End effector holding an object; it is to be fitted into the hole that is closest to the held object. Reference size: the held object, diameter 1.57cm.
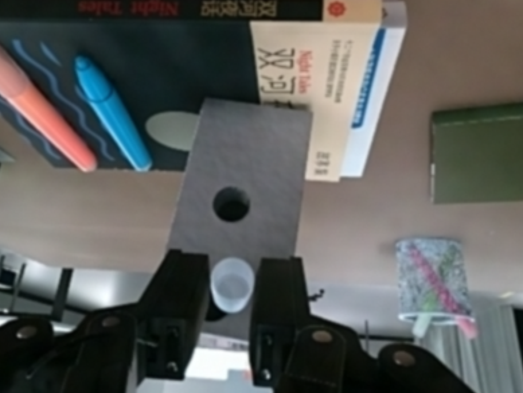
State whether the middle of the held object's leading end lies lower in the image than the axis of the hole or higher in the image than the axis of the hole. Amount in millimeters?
2.1 mm higher

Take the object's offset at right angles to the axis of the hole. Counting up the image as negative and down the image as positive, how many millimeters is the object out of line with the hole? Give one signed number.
-2.1 mm

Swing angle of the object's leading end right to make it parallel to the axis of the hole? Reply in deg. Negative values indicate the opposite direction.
4
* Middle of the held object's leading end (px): [231, 292]
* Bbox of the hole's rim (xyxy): [191, 278, 232, 321]
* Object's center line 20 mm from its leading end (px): [232, 284]
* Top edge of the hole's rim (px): [212, 278]
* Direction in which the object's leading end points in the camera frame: [-0.04, 0.44, 0.89]
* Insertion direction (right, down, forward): [0.03, 0.45, 0.89]

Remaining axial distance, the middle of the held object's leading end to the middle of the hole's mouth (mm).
Unclear from nearly end-on: probably 0 to 21 mm. A look from the side would settle it.
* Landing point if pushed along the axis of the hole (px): [232, 294]
